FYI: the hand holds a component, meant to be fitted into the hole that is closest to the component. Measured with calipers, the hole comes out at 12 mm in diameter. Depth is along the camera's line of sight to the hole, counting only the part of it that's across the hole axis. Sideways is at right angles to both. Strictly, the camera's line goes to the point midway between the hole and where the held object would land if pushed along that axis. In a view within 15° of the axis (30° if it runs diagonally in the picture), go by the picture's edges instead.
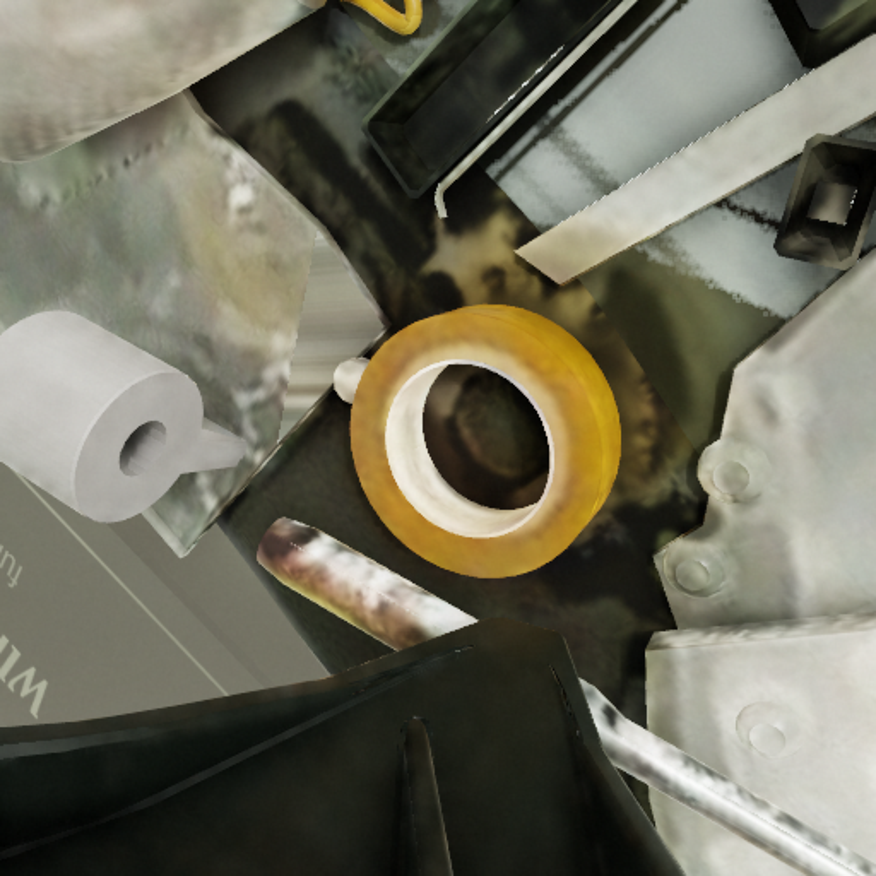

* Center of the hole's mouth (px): (143, 448)
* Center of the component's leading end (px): (273, 540)
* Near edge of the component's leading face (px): (263, 534)
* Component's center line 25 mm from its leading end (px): (394, 610)
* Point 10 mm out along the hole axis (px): (182, 472)
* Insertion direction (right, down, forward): [-0.84, -0.44, 0.31]
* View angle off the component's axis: 65.7 degrees
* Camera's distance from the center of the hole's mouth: 16.8 cm
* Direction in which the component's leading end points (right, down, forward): [-0.85, -0.42, 0.31]
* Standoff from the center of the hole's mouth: 34.9 mm
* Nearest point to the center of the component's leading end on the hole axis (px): (287, 535)
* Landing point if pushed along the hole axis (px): (126, 450)
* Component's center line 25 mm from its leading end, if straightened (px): (393, 613)
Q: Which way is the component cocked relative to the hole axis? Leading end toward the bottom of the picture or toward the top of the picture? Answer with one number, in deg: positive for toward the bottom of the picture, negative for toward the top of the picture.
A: 1.1
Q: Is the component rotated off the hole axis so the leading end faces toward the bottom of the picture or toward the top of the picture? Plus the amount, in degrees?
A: Down, 1.1 degrees
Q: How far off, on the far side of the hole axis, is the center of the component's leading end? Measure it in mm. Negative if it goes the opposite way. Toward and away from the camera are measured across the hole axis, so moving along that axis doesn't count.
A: -4.0
